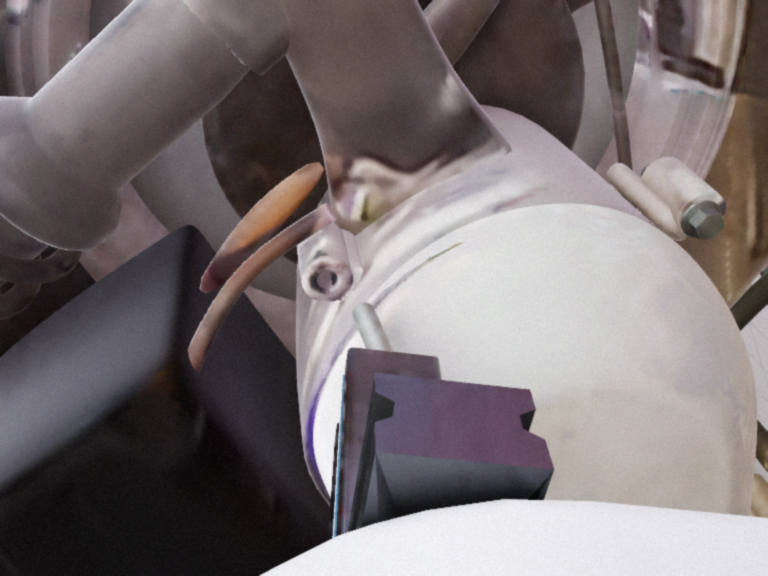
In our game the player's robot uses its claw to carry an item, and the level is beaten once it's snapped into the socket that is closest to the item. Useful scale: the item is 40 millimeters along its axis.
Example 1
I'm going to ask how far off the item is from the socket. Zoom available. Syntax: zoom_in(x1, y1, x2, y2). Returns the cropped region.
zoom_in(280, 190, 460, 370)
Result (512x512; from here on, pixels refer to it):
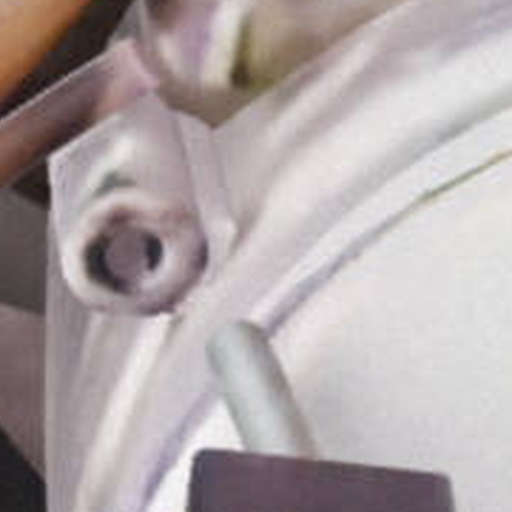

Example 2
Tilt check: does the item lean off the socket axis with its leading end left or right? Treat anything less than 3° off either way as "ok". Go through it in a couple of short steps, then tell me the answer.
Leading end at x=234, y=343
10 mm back along its center line: x=262, y=406
If it were straight, that would be at x=249, y=409
The difference has a component of 13.6 px right
At about 11.46 px/mm, that's 13.6 / 11.46 = 1.2 mm
Its rear end leans asin(1.2 / 10) = 7° that way, so its leading end points left
Final answer: left

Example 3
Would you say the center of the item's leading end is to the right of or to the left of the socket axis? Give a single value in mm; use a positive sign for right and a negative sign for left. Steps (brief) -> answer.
Leading end at x=234, y=343, socket at x=135, y=260
Gap along the axis ≈ 22.0 mm
Pushed straight in, it lands at x=207, y=217
Its miss has a component of 78.2 px right
Scale that way ≈ 9.98 px/mm
Offset = 78.2 / 9.98 = 7.8 mm
Final answer: 7.8

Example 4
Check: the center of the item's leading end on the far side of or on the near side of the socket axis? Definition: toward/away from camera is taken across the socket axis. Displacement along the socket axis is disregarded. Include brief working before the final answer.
Leading end at x=234, y=343, socket at x=135, y=260
Gap along the axis ≈ 22.0 mm
Pushed straight in, it lands at x=207, y=217
Its miss has a component of 29.0 px to the near side
Scale that way ≈ 8.39 px/mm
Offset = 29.0 / 8.39 = 3.5 mm
Final answer: near side
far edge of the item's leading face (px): x=239, y=369
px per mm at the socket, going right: 10.0
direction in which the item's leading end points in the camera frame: [-0.27, -0.53, 0.81]
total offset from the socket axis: 8.6 mm
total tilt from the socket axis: 7°
